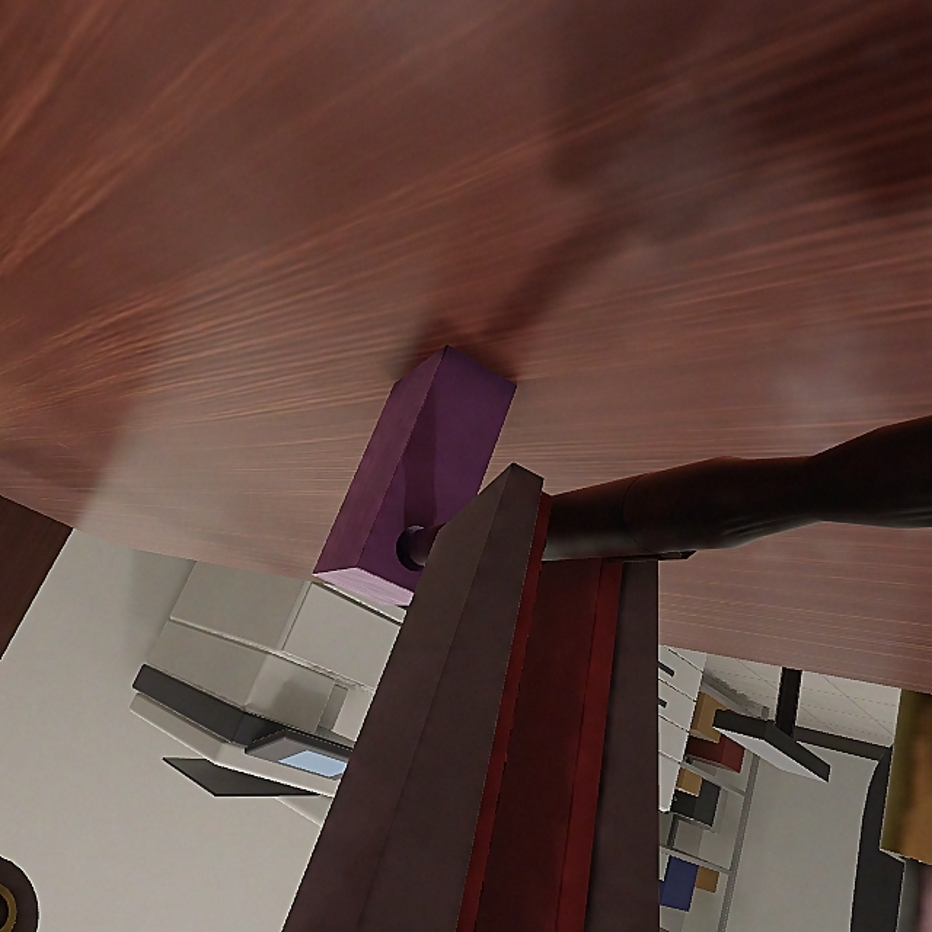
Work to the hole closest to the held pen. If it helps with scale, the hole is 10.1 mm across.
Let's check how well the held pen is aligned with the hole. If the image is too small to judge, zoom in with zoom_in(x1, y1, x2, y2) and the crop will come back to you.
zoom_in(360, 470, 510, 620)
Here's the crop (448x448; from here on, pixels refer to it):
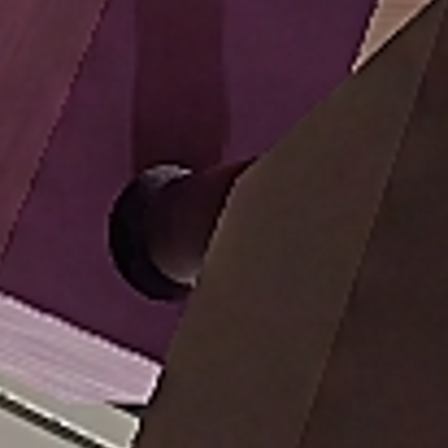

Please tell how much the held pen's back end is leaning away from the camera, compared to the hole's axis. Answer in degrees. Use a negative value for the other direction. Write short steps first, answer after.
Leading end at (192, 229)
10 mm back along its center line: (234, 222)
If it were straight, that would be at (249, 218)
The difference has a component of 14.7 px towards the camera
At about 13.08 px/mm, that's 14.7 / 13.08 = 1.1 mm
Its back end leans asin(1.1 / 10) = 6° that way, so its leading end points away from the camera
Answer: -6
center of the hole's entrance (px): (171, 234)
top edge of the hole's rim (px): (159, 167)
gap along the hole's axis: 3.5 mm
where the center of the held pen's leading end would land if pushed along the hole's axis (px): (174, 232)
